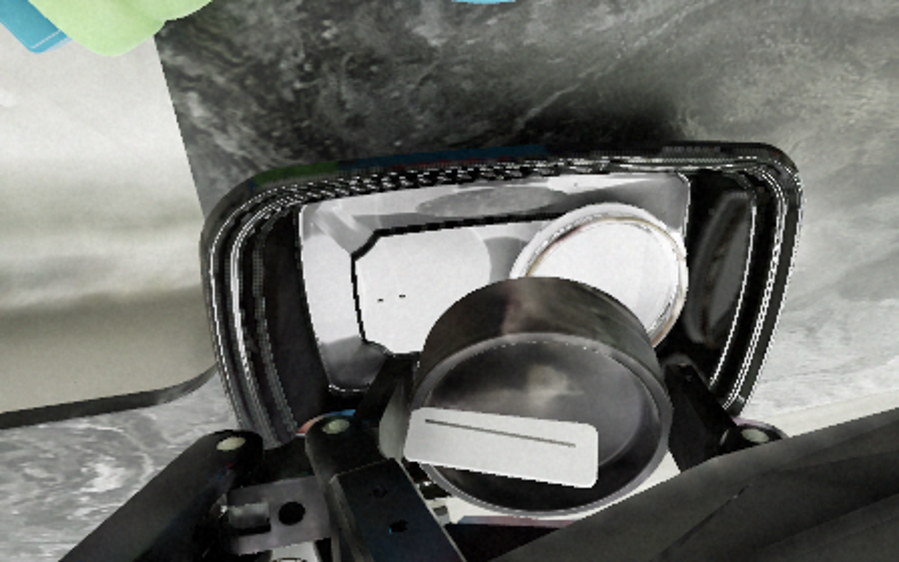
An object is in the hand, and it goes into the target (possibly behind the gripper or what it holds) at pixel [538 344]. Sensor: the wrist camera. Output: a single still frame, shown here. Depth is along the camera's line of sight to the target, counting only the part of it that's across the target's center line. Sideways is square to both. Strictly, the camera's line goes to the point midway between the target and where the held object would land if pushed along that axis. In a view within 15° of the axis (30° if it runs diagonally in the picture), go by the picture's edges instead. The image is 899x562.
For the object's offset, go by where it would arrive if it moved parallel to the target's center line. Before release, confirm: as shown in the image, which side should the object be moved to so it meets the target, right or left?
Right
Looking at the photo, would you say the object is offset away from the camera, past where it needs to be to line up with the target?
No
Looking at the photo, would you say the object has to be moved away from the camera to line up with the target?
Yes
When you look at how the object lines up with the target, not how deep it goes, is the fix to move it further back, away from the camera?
Yes
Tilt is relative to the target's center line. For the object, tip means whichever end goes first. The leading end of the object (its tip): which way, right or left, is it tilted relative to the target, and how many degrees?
Right, 15.7°
